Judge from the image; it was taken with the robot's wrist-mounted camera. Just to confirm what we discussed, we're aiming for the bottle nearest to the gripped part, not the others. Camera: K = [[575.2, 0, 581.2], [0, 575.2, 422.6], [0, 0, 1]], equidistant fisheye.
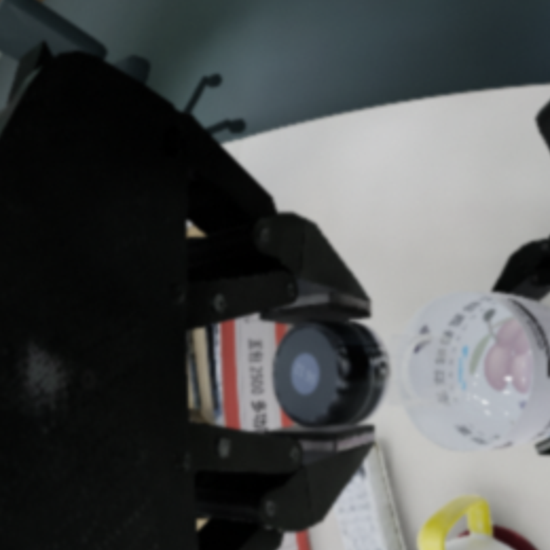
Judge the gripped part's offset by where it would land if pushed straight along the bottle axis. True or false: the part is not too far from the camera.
False
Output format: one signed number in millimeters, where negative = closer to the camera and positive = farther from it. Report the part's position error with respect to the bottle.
1.7
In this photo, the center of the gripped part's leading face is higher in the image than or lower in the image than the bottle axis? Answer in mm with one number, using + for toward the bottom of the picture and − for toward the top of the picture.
0.8
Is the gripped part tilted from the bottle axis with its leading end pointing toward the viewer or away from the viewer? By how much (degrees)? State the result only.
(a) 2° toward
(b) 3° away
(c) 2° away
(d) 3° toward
b
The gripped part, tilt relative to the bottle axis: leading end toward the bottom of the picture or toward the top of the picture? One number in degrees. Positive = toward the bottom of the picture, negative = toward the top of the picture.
0
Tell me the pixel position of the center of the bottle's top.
(400, 370)
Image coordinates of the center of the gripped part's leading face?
(350, 372)
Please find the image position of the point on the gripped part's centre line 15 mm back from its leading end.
(317, 373)
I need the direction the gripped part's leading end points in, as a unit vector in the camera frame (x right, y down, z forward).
[0.29, -0.08, 0.95]
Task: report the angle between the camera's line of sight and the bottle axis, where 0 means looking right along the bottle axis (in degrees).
38°
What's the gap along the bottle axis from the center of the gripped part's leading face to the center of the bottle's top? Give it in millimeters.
23.2 mm
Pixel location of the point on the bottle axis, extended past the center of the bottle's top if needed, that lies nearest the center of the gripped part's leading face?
(354, 370)
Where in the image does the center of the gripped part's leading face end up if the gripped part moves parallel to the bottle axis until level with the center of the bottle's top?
(396, 372)
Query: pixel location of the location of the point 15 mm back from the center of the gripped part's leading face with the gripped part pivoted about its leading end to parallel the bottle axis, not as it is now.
(315, 373)
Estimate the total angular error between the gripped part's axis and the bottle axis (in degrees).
3°
